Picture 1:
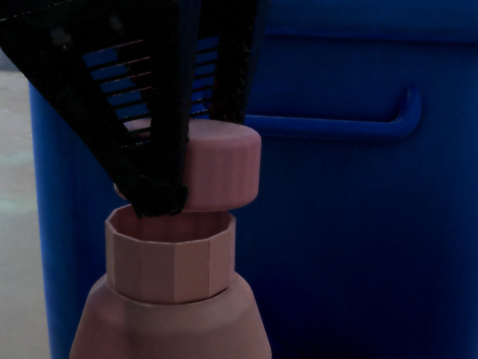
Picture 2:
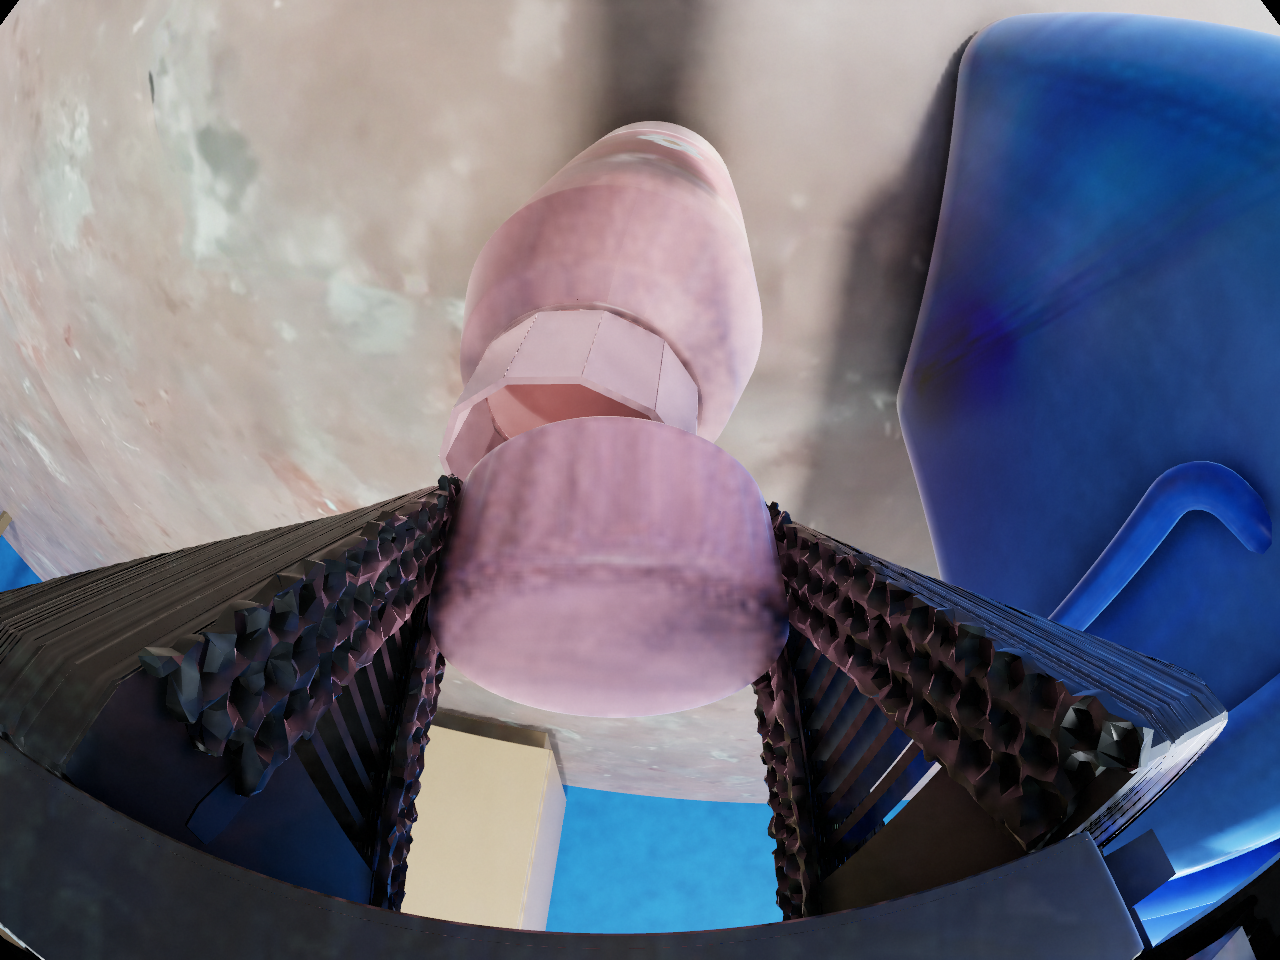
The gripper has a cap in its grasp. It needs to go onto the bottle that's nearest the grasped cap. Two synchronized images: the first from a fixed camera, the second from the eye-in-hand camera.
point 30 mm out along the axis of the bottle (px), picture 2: (524, 630)
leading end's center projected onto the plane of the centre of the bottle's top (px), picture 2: (616, 501)
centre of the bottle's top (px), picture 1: (170, 219)
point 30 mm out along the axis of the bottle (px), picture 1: (170, 140)
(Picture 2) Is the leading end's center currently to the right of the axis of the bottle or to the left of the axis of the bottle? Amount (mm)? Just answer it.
9.9 mm right
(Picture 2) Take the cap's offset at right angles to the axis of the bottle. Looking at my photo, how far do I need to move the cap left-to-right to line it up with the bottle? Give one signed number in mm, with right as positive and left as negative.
-9.9 mm
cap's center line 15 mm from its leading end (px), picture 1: (187, 156)
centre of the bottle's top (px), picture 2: (563, 484)
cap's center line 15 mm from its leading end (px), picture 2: (609, 602)
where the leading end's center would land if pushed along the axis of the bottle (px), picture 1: (185, 211)
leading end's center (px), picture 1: (186, 195)
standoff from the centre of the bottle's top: 6.5 mm
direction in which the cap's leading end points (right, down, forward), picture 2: [-0.01, -0.72, 0.70]
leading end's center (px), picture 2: (611, 528)
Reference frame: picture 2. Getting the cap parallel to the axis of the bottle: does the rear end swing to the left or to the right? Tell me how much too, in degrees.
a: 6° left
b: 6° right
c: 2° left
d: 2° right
a
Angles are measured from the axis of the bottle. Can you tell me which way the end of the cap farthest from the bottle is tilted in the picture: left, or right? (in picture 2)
Right
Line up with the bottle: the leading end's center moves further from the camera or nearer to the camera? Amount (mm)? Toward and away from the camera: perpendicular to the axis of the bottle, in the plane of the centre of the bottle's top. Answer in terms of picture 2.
1.2 mm nearer
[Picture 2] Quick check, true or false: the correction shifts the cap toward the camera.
True
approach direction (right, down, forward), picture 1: [-0.02, 0.95, 0.31]
